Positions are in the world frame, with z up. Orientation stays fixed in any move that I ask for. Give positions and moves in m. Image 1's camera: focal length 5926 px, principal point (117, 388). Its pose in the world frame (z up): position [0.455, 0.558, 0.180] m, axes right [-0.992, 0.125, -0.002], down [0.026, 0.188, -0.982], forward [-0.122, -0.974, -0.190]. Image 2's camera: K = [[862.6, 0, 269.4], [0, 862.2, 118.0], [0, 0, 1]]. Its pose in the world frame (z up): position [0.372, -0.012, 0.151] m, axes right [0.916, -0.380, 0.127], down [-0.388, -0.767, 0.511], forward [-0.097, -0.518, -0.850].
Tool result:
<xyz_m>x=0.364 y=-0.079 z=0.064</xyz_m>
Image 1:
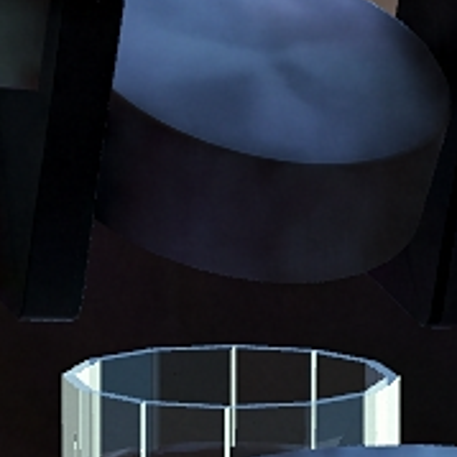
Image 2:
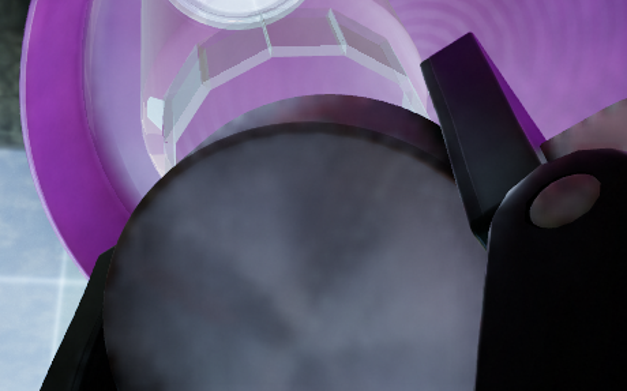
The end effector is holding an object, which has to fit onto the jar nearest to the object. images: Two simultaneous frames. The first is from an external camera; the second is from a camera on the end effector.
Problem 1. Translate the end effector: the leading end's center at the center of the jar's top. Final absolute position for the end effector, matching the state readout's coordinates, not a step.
x=0.364 y=-0.079 z=0.041
